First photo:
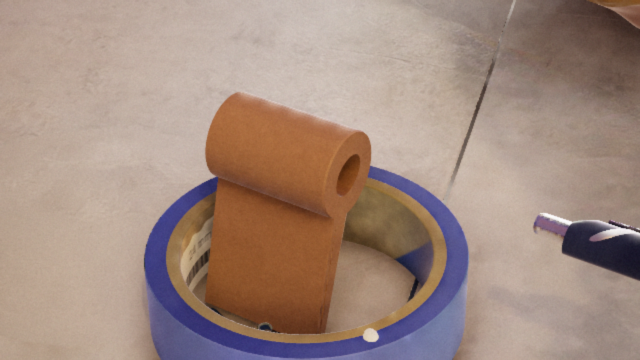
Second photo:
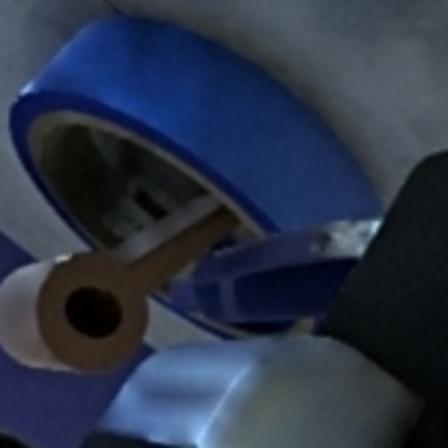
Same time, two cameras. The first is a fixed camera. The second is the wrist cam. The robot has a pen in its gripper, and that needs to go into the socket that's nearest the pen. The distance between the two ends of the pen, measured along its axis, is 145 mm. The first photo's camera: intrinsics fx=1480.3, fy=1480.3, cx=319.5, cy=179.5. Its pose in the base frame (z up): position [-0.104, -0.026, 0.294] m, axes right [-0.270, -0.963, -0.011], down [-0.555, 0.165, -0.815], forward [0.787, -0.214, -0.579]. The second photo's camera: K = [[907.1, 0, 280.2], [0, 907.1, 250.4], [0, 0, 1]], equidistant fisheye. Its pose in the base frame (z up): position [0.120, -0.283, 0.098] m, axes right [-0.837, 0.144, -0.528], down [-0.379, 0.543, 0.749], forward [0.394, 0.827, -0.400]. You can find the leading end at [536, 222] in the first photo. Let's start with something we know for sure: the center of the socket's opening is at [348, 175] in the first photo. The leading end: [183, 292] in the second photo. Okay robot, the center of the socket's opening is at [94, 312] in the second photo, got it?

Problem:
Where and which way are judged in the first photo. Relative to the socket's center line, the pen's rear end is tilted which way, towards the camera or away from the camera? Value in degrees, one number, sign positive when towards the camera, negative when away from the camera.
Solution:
-1
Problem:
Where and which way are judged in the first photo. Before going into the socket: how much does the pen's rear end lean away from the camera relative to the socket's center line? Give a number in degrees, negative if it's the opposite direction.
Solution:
+1
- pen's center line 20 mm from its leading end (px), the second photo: [246, 284]
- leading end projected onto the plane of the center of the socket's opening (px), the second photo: [71, 304]
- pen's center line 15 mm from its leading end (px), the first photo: [588, 240]
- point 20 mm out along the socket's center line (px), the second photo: [128, 309]
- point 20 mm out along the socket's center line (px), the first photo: [410, 196]
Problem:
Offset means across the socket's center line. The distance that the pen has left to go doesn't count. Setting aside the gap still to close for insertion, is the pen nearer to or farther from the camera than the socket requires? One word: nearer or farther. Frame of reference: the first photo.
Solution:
farther
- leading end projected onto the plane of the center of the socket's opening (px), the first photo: [357, 161]
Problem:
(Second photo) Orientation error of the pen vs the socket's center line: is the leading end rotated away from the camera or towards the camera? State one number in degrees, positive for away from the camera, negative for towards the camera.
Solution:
0
